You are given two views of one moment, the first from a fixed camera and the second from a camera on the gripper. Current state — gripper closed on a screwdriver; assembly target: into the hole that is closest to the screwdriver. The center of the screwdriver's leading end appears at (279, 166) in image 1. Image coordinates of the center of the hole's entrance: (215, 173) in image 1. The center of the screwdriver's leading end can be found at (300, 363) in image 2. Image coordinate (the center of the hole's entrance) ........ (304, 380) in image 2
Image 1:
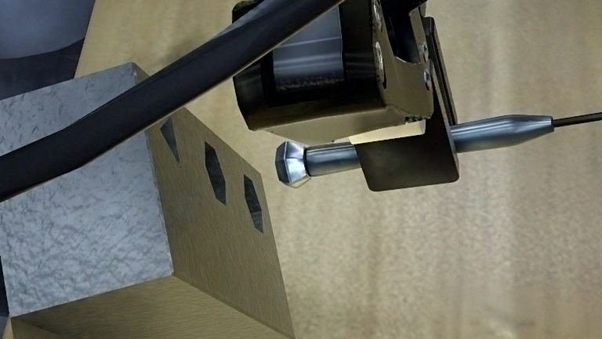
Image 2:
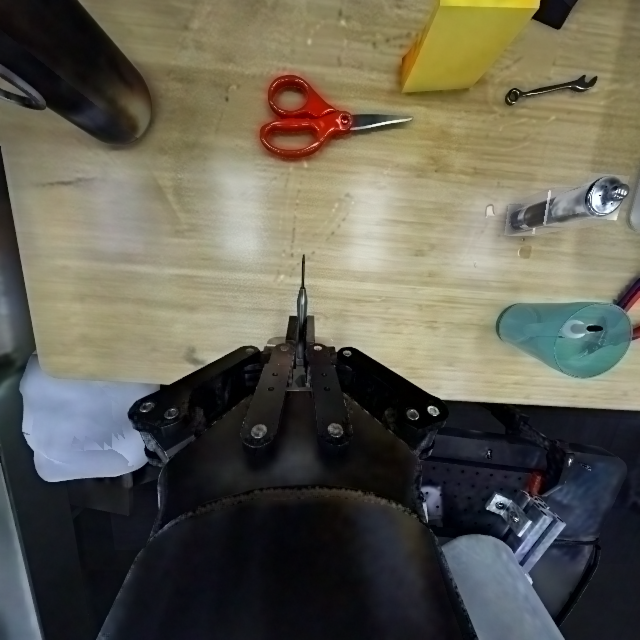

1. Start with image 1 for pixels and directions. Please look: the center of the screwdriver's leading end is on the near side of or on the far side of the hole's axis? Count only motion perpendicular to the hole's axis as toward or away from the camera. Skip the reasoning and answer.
far side

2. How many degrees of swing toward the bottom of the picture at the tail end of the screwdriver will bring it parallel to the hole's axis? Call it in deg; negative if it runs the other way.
-6

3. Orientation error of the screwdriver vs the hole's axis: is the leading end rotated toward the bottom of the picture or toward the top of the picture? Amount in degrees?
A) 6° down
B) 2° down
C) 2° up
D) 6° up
D

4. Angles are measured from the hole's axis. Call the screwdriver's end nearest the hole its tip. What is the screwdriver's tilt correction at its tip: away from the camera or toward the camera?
The tip needs 5° toward the camera.

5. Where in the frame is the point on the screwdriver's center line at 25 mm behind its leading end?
(377, 151)

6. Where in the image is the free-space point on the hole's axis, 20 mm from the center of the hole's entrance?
(292, 152)

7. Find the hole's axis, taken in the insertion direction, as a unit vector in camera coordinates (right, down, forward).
[-0.95, 0.26, 0.18]

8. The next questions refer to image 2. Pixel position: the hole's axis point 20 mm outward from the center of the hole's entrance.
(301, 363)

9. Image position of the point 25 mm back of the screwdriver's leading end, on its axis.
(301, 339)

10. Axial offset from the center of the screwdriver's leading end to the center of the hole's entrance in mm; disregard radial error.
15 mm

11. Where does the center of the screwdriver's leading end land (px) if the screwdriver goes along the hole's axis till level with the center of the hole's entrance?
(302, 376)

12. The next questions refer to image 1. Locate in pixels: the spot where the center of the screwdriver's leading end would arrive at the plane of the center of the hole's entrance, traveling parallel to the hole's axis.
(222, 182)
